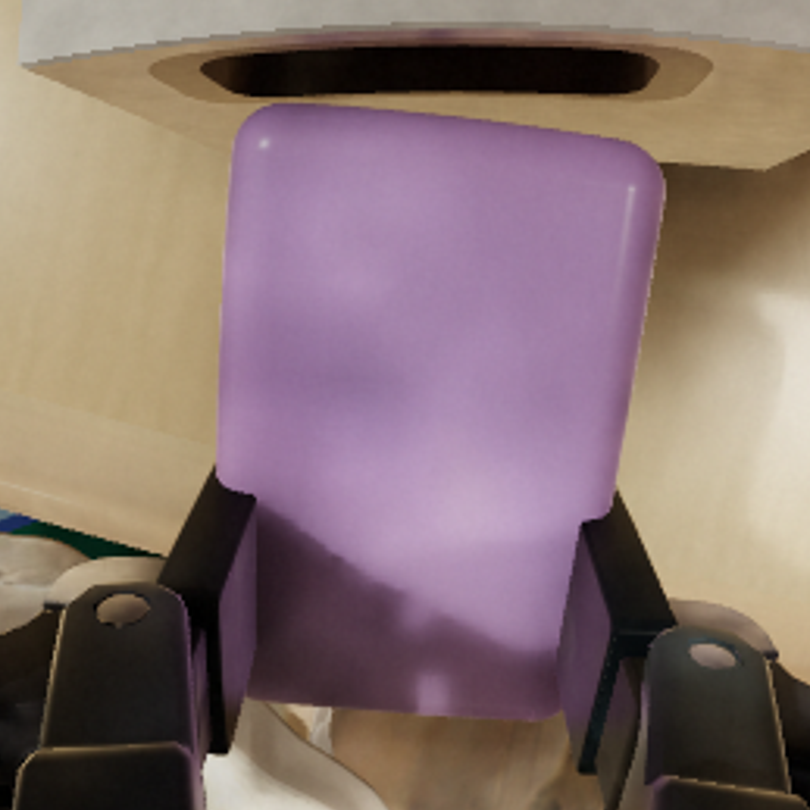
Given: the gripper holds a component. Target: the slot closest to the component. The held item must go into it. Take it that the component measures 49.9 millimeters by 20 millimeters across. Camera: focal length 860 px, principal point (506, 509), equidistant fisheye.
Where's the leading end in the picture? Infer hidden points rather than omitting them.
(455, 118)
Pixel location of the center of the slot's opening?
(429, 71)
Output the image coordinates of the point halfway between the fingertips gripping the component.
(414, 526)
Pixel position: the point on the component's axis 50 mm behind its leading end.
(411, 512)
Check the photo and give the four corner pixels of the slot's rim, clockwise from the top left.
(182, 60), (670, 53), (638, 98), (241, 100)
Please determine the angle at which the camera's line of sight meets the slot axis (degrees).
75°
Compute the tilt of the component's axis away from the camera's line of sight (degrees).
87°
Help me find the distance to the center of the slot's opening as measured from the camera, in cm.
10.5 cm
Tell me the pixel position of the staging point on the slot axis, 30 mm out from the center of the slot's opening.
(424, 320)
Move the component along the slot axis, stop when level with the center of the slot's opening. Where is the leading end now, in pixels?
(456, 71)
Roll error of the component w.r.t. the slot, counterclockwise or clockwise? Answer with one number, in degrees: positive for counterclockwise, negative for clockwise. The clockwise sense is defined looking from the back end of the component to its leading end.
-6
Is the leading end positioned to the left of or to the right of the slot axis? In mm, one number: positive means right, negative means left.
3.2
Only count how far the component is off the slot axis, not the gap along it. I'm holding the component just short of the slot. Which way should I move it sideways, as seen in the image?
Left.
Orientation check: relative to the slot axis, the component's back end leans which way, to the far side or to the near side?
far side
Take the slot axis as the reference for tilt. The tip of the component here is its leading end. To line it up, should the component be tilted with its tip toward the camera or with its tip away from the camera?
Tilt it 8° with its tip away from the camera.
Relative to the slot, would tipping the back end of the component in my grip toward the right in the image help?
Yes
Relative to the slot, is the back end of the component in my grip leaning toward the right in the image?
No
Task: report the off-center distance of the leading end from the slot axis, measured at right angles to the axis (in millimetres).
3.2 mm
